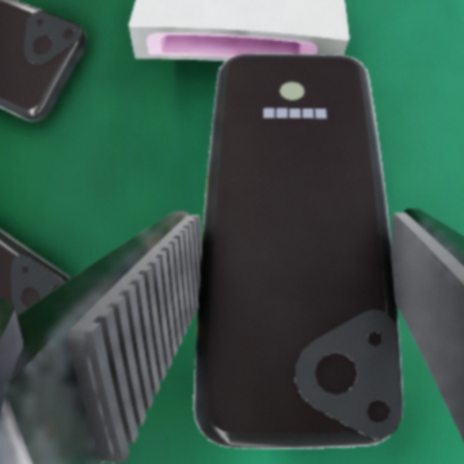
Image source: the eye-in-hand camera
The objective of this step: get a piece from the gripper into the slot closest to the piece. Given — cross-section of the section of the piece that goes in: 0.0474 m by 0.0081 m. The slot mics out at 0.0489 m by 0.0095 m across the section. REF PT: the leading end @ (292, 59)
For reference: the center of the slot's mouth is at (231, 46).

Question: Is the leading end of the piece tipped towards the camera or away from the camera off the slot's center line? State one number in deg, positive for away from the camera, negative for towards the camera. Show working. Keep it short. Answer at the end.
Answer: Leading end at (292, 59)
50 mm back along its center line: (296, 191)
If it were straight, that would be at (294, 198)
The difference has a component of 6.7 px towards the camera
At about 1.55 px/mm, that's 6.7 / 1.55 = 4.3 mm
Its tail end leans asin(4.3 / 50) = 5° that way, so its leading end points away from the camera
Answer: 5
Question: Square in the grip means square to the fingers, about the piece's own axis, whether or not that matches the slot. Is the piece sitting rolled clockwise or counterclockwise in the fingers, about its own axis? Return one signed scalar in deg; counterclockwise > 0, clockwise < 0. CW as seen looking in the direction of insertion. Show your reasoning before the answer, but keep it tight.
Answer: Across its leading end, its midline runs from (232, 59) to (353, 60)
Square in the fingers, that would run from (232, 61) to (353, 58)
So it's rolled about 2° clockwise
Answer: -2
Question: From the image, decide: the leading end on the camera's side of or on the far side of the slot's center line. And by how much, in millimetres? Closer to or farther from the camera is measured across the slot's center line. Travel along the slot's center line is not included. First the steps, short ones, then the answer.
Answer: Leading end at (292, 59), slot at (231, 46)
Gap along the axis ≈ 8.2 mm
Pushed straight in, it lands at (292, 41)
Its miss has a component of 6.7 px towards the camera
Scale that way ≈ 1.97 px/mm
Offset = 6.7 / 1.97 = 3.4 mm
Answer: camera's side, 3.4 mm
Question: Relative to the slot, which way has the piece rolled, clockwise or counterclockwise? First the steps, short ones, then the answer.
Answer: Across its leading end, its midline runs from (232, 59) to (353, 60)
Matched to the slot, that would run from (231, 54) to (351, 65)
So it's rolled about 7° counterclockwise
Answer: counterclockwise
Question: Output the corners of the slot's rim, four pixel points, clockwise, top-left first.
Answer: (159, 34), (305, 42), (300, 60), (162, 52)
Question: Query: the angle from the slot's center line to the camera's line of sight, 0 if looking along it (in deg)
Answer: 47°
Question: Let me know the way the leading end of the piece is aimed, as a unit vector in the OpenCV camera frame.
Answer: [-0.01, -0.92, 0.40]
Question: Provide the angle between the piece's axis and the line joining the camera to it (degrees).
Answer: 44°
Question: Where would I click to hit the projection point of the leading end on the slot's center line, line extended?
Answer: (230, 64)
